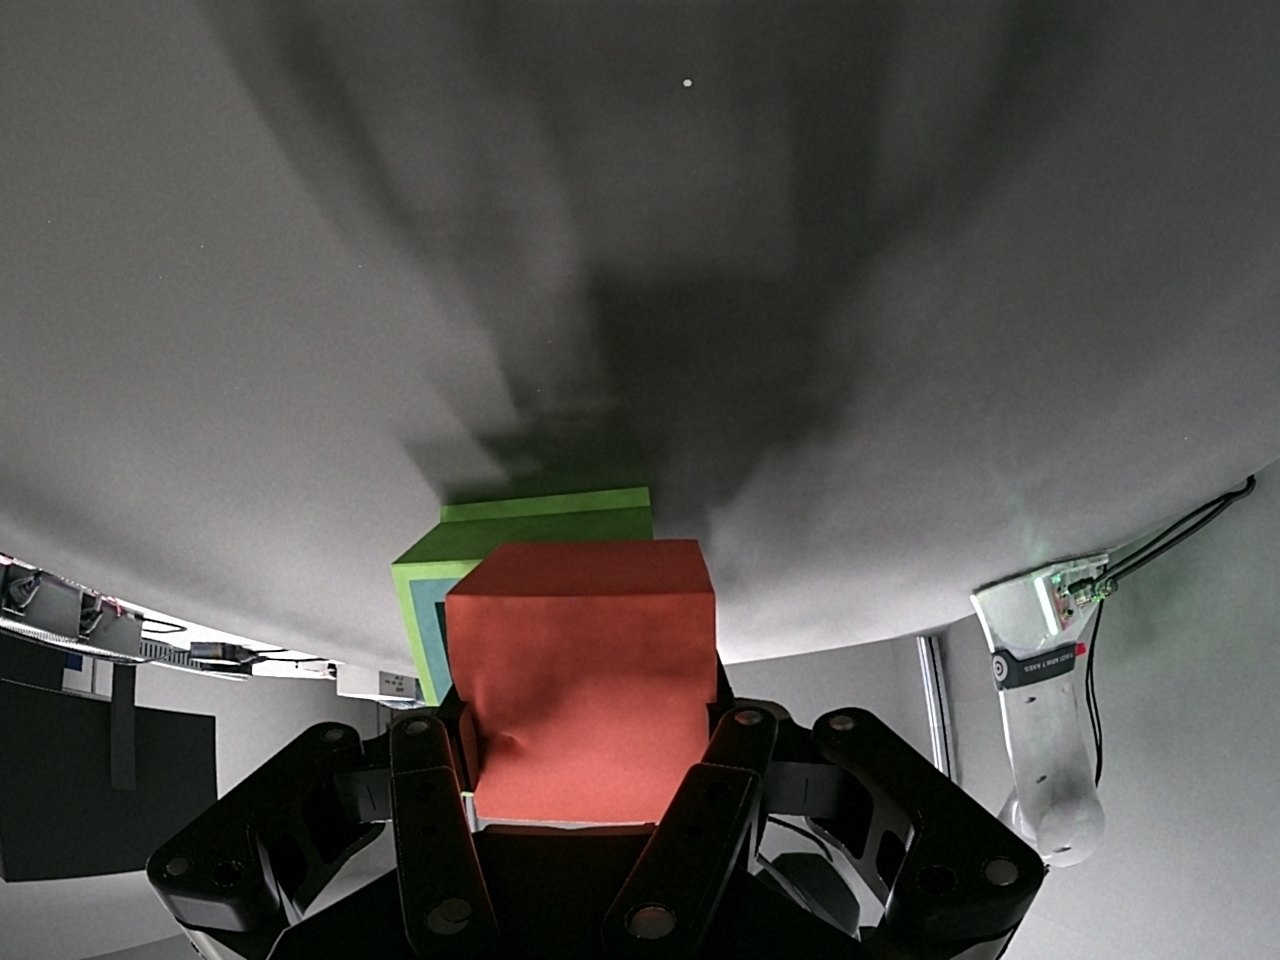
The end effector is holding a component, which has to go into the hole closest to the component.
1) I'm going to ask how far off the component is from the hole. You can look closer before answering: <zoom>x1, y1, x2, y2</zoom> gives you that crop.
<zoom>360, 280, 860, 780</zoom>
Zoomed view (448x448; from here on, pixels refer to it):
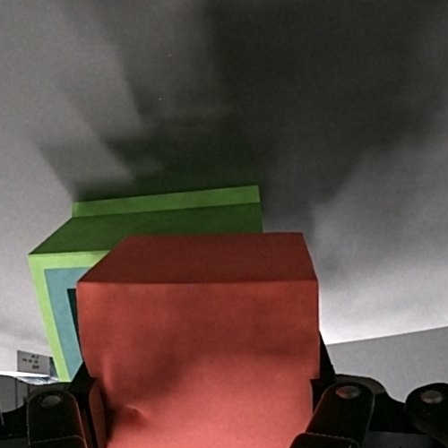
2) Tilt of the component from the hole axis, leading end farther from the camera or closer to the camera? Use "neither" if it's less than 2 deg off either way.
farther
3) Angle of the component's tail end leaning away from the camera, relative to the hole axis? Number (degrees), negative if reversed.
-5
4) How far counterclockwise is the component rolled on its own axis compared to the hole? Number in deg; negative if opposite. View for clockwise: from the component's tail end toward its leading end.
-3
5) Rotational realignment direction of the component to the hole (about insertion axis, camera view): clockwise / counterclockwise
counterclockwise
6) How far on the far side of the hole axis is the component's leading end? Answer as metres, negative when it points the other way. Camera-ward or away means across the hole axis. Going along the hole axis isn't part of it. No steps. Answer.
-0.0260
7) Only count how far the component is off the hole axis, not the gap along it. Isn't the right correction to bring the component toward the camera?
No
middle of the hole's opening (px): (160, 362)
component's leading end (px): (218, 321)
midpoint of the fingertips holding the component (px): (213, 359)
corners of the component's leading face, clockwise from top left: (125, 234), (305, 230), (304, 396), (142, 398)
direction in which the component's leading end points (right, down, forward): [-0.01, -0.12, 0.99]
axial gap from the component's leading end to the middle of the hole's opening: 0.0055 m
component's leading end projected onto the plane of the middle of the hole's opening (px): (219, 315)
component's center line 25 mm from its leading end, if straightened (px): (214, 358)
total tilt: 5 deg
